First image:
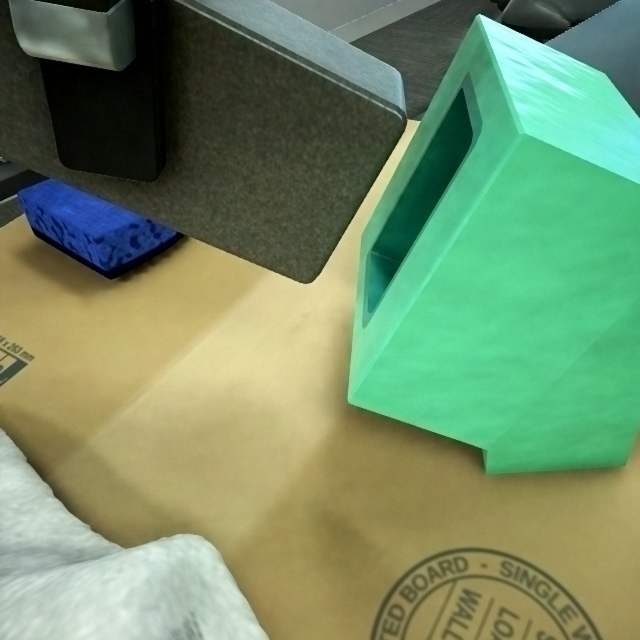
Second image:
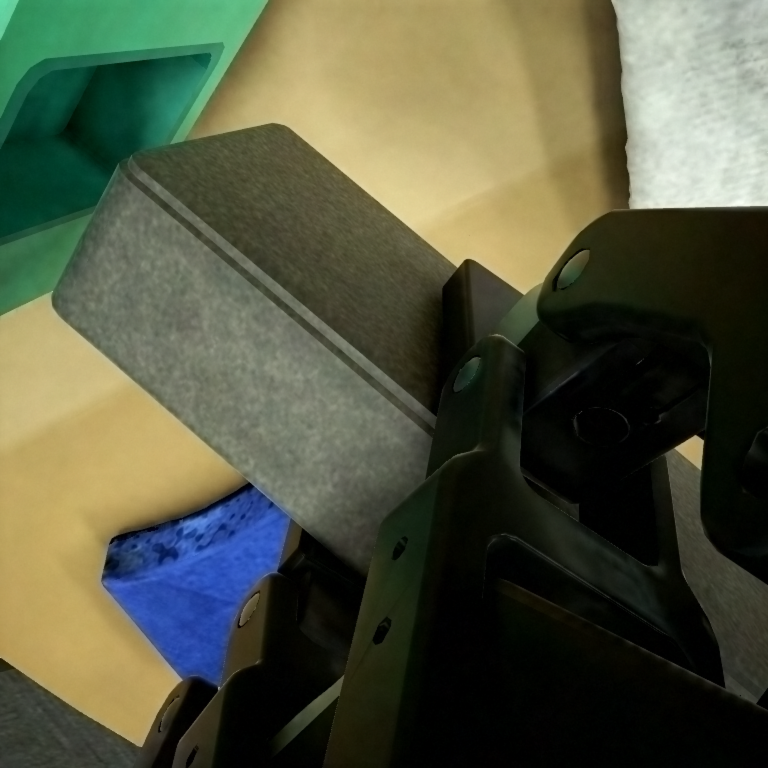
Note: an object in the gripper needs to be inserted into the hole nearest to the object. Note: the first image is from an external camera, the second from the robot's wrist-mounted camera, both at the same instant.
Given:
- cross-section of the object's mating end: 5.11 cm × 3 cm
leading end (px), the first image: [359, 185]
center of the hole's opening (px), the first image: [412, 206]
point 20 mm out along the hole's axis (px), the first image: [340, 177]
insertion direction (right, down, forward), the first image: [0.93, 0.33, 0.17]
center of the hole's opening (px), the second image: [97, 143]
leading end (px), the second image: [169, 201]
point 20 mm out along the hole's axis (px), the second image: [192, 221]
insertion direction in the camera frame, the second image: [-0.77, -0.63, -0.05]
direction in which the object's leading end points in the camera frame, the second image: [-0.77, -0.64, 0.03]
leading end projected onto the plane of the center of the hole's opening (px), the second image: [98, 143]
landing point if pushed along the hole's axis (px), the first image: [412, 207]
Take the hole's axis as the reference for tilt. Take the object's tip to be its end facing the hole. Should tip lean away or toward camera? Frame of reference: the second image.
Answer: toward
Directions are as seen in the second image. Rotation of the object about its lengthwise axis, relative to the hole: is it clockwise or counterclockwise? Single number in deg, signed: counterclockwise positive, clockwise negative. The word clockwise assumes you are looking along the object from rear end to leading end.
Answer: 1
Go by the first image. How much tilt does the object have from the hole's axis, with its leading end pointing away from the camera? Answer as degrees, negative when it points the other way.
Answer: 3
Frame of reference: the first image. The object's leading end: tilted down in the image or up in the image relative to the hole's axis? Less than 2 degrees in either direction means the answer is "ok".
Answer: down
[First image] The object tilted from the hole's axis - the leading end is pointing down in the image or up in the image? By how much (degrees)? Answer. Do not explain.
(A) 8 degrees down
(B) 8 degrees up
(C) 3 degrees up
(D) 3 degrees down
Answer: D
